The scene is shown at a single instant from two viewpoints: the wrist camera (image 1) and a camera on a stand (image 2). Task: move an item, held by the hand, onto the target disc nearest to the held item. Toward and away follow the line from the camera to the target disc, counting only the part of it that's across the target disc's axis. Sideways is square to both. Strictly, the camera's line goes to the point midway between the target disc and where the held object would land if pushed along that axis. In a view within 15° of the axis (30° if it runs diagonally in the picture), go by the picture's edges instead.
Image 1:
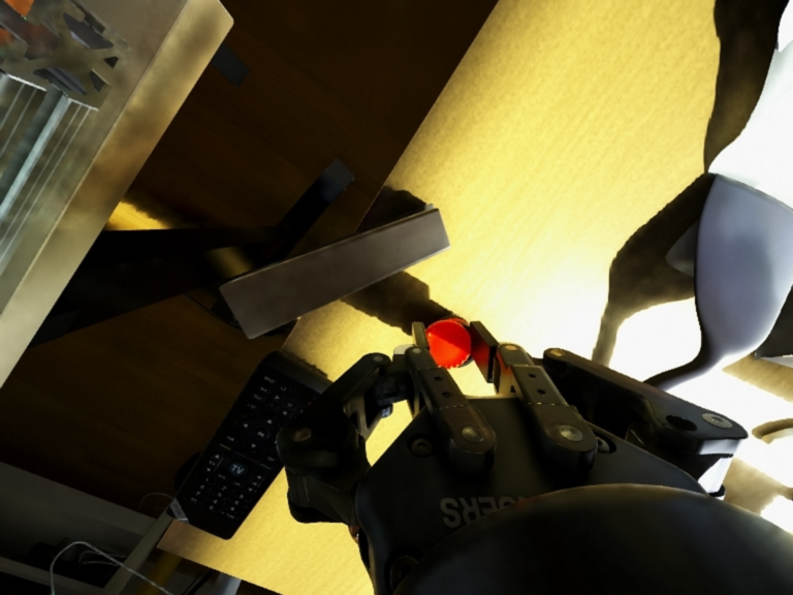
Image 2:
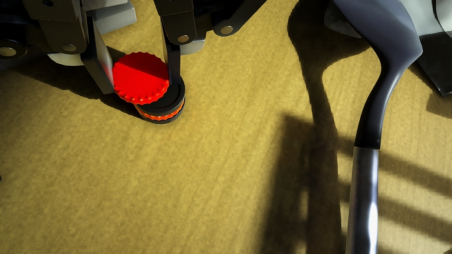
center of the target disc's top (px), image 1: x=456, y=347
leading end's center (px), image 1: x=444, y=342
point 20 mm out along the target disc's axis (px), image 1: x=465, y=362
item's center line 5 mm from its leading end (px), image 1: x=446, y=346
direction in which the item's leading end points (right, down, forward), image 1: [-0.01, -0.21, 0.98]
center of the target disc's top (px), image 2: x=158, y=88
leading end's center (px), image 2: x=141, y=80
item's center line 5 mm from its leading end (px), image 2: x=140, y=76
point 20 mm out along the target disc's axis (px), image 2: x=156, y=71
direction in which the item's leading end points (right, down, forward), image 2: [-0.17, 0.34, 0.92]
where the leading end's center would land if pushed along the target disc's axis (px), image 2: x=142, y=82
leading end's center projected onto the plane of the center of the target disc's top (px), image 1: x=444, y=341
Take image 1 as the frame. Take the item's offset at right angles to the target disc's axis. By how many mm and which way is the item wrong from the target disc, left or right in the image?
5.7 mm left
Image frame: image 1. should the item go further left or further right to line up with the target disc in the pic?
further right
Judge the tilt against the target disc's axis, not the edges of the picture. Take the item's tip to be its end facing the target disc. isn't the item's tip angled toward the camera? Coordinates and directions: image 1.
no
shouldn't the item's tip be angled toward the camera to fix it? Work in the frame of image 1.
yes
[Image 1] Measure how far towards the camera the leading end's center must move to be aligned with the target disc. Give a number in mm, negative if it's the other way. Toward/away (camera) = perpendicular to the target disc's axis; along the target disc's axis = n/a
-8.0
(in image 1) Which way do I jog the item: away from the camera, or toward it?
away
